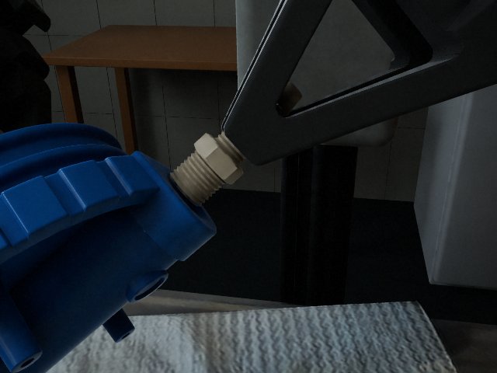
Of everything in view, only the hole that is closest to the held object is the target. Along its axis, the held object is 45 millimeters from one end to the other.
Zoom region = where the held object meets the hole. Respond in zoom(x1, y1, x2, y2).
zoom(80, 60, 280, 260)
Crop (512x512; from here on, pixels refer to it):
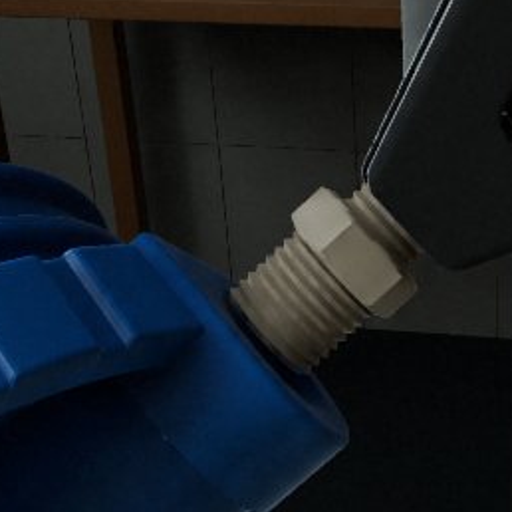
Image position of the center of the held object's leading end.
x=266, y=334
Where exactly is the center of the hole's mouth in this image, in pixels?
x=274, y=350
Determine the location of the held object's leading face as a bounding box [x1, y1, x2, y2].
[226, 292, 305, 377]
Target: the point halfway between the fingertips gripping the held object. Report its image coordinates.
x=399, y=225
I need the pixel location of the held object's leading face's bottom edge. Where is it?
x=305, y=377
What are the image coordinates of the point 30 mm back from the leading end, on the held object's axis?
x=457, y=159
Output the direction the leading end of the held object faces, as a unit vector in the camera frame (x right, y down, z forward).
[-0.74, 0.67, 0.04]
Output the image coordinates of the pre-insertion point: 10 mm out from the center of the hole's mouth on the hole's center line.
x=338, y=295
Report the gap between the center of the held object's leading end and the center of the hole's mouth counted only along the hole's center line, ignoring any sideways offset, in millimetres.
1 mm
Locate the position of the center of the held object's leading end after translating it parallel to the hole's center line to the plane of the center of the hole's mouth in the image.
x=260, y=339
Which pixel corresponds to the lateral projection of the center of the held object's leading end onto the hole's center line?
x=279, y=345
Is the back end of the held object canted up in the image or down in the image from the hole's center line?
Up
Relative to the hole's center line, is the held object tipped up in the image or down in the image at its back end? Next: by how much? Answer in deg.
Up, 2°
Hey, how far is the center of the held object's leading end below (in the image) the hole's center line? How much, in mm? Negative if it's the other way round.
-2
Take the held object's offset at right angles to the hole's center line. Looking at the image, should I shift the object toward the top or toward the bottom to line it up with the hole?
Shift it toward the bottom of the image.
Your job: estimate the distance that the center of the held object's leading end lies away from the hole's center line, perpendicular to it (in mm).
3 mm
